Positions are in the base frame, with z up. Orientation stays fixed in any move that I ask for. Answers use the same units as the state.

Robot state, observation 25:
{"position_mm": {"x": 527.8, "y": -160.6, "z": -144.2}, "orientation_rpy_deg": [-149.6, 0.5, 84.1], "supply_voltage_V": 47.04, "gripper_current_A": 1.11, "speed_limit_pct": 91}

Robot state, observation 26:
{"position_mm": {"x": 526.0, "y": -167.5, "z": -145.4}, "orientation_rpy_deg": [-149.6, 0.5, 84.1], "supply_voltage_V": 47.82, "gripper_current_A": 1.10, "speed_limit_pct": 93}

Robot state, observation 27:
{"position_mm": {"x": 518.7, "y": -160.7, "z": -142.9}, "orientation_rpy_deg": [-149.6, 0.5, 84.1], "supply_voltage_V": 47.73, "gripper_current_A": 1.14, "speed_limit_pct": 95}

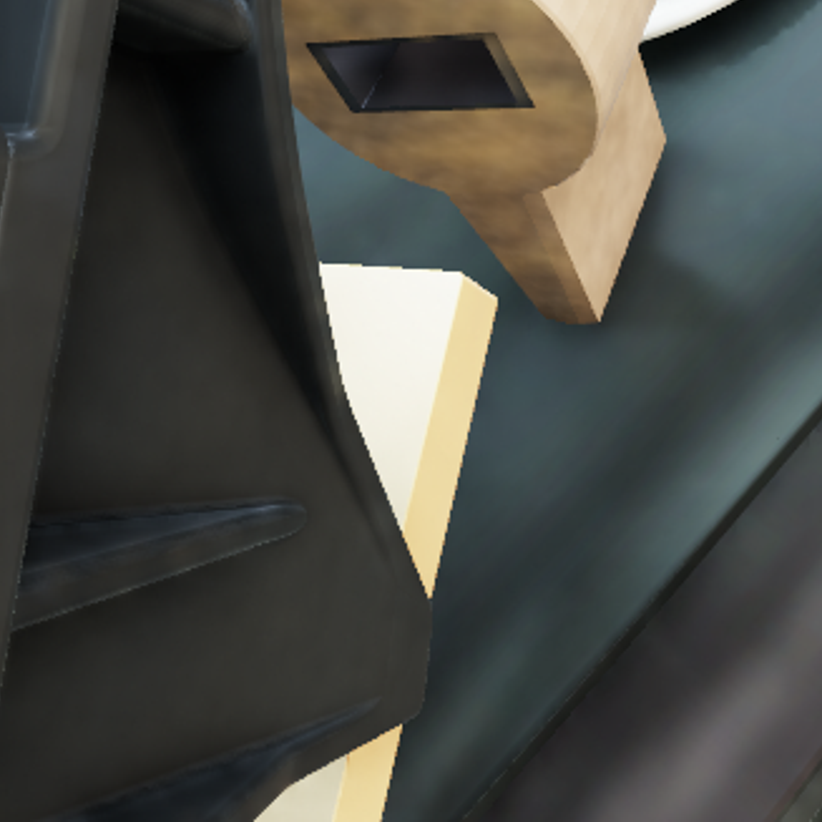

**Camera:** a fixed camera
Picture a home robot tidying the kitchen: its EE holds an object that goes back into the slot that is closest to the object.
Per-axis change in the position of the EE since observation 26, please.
{"x": -7.3, "y": 6.8, "z": 2.5}
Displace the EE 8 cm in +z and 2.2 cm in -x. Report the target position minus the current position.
{"x": -22.0, "y": 0.0, "z": 80.0}
